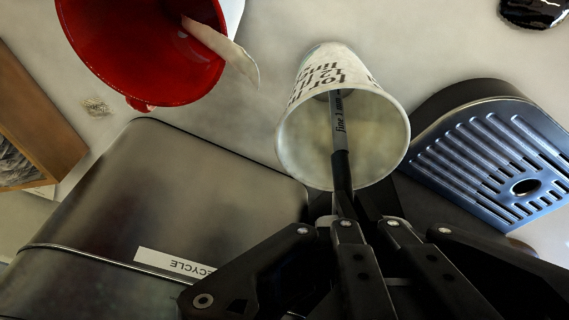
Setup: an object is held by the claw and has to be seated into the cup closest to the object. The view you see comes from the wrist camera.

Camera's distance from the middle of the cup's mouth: 19.7 cm
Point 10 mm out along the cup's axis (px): [341, 155]
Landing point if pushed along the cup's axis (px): [338, 153]
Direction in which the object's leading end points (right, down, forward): [0.02, -0.75, 0.66]
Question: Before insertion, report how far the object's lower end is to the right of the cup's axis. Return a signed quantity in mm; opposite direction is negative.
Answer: -2
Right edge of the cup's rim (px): [406, 136]
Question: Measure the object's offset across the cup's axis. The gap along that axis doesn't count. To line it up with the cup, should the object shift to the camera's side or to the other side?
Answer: the camera's side
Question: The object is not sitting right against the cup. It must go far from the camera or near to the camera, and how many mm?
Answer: Near to the camera, by 6 mm.
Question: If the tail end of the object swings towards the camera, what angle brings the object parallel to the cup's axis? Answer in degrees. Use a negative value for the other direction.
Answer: 8
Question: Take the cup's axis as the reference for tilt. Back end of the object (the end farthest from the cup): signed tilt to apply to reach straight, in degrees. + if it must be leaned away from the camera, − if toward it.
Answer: -8°
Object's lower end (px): [339, 157]
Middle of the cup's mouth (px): [340, 146]
